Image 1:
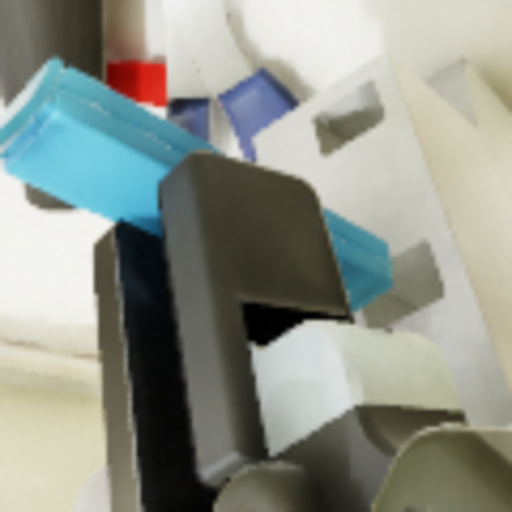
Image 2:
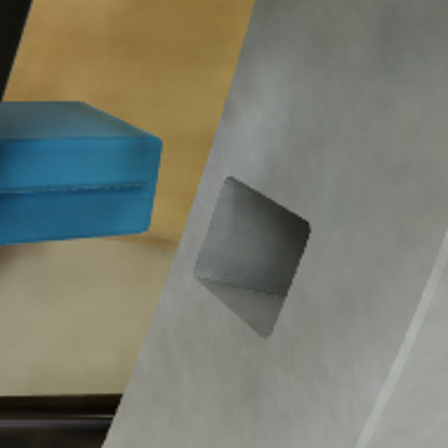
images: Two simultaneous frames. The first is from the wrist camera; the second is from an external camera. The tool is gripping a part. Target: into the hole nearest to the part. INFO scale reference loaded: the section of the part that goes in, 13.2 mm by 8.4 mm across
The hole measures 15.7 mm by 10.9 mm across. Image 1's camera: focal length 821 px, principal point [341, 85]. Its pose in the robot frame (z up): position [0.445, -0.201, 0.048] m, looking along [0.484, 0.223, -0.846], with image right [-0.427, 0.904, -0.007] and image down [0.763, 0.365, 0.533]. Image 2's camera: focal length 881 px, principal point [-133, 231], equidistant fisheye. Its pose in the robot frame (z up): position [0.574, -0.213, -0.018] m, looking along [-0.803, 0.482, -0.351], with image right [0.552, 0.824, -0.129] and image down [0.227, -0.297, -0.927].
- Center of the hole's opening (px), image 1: [398, 286]
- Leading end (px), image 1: [363, 284]
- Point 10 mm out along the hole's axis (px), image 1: [366, 270]
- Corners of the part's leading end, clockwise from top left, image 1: [331, 283], [390, 241], [397, 286], [335, 328]
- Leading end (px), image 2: [116, 163]
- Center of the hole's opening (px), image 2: [247, 252]
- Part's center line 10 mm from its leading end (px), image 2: [11, 166]
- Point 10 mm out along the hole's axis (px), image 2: [155, 231]
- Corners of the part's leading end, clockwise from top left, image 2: [84, 98], [167, 137], [152, 236], [73, 185]
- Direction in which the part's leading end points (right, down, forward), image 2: [0.96, -0.06, 0.28]
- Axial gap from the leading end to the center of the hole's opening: 15 mm
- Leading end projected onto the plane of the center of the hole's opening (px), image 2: [257, 199]
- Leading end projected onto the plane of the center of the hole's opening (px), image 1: [413, 309]
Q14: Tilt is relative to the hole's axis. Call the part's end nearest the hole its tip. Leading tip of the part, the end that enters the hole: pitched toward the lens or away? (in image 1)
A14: Toward the lens
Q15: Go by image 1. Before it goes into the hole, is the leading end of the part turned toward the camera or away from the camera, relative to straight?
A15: toward
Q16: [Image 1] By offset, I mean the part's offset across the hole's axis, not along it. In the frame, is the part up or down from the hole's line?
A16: It's down from the line in the frame.
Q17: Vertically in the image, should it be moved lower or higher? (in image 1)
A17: Higher
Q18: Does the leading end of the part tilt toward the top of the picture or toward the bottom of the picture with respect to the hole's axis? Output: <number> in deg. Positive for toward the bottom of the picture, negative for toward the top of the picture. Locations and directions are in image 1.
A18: 0
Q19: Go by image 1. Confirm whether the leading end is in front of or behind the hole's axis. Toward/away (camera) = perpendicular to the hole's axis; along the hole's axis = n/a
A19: In front
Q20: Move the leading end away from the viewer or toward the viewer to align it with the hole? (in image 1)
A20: Away
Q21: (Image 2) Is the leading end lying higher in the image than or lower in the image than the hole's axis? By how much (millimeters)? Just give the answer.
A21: Higher, 5 mm
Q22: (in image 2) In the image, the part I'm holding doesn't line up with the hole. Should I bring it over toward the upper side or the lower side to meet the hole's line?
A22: lower
